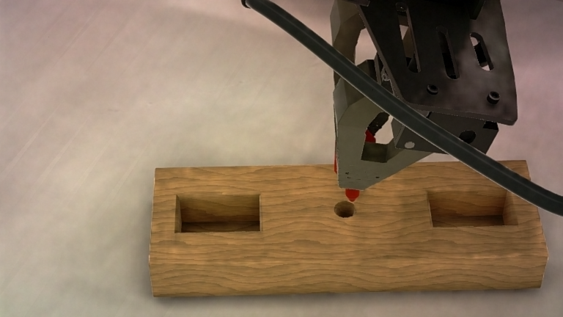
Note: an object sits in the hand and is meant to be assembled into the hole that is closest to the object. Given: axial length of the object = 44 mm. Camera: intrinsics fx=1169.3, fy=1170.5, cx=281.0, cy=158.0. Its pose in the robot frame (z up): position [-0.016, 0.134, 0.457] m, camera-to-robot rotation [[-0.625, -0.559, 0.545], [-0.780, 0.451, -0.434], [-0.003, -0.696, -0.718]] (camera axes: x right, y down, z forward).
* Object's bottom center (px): (352, 199)
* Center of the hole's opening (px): (345, 209)
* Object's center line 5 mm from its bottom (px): (352, 193)
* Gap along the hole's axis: 7 mm
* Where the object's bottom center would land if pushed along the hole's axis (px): (351, 209)
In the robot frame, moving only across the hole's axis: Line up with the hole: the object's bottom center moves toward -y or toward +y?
+y
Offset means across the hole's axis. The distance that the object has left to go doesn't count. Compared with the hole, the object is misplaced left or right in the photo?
Right
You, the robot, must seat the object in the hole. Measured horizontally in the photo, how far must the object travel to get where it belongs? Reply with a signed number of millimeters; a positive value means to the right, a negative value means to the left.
-3 mm
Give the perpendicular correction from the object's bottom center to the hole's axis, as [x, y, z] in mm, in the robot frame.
[1.9, 2.4, 0.0]
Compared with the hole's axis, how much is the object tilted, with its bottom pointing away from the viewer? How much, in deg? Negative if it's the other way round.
+3.2
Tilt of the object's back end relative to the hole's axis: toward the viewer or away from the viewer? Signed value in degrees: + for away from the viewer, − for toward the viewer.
-3.2
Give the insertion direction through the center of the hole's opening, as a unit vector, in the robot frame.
[0.00, 0.00, -1.00]
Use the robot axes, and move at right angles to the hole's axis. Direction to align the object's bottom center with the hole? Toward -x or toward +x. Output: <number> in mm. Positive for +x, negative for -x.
+2
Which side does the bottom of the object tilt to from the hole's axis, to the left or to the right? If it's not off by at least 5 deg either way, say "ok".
ok
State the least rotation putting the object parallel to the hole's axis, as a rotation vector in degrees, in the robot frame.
[2, 2, 0]
